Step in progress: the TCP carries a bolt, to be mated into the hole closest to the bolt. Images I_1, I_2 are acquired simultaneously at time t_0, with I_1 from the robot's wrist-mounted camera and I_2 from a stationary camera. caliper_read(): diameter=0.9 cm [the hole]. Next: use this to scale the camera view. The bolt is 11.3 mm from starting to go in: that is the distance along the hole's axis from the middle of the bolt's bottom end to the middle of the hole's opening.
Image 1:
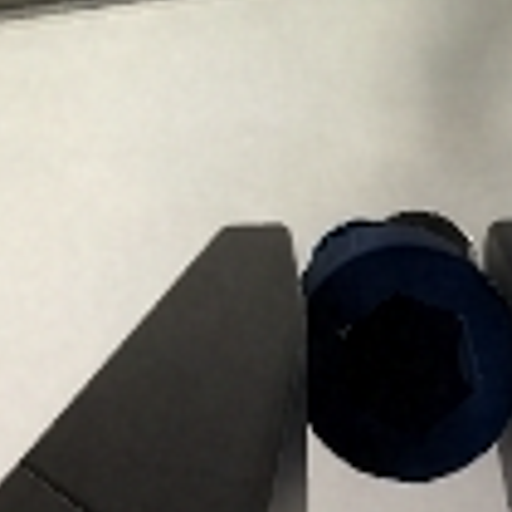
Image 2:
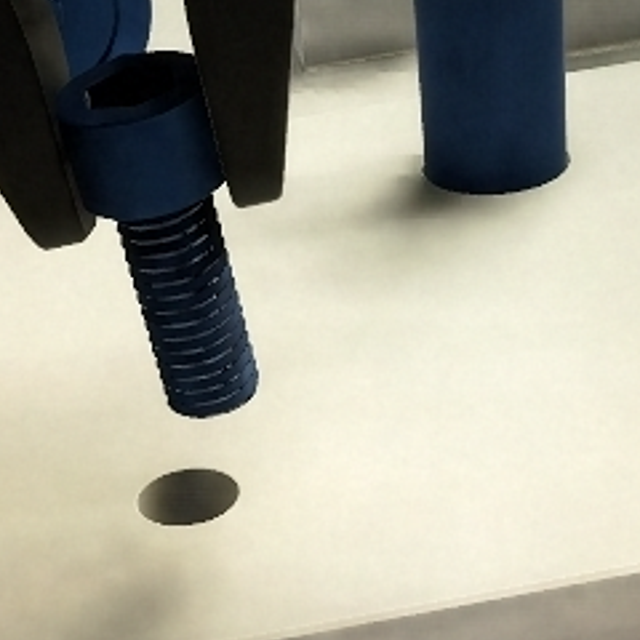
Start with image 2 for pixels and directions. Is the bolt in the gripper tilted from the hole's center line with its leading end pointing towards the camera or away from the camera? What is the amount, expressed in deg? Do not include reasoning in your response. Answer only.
away, 3 degrees
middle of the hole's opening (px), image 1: (418, 271)
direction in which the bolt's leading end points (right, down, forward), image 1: [0.05, 0.10, 0.99]
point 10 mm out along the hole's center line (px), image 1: (420, 303)
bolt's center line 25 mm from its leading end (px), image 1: (400, 350)
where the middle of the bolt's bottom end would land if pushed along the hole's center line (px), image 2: (230, 503)
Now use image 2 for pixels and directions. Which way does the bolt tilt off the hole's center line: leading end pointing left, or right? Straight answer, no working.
right
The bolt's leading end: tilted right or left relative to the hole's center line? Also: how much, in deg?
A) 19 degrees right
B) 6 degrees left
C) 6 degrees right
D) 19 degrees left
C
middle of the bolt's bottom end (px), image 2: (214, 393)
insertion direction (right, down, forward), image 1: [0.14, 0.03, 0.99]
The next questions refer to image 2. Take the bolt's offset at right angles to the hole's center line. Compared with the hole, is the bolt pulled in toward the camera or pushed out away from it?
Pulled in
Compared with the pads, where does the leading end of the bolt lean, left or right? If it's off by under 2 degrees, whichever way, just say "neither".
neither
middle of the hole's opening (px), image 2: (187, 495)
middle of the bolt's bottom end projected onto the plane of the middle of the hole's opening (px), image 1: (366, 243)
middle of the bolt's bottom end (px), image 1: (364, 277)
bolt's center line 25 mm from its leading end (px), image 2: (141, 128)
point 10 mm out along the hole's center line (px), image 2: (172, 399)
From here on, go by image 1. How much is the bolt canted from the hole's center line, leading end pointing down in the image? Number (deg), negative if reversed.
4
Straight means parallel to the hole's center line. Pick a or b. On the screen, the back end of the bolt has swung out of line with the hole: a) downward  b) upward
b
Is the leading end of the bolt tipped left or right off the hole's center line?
left
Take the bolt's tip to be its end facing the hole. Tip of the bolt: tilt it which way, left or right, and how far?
6° to the right
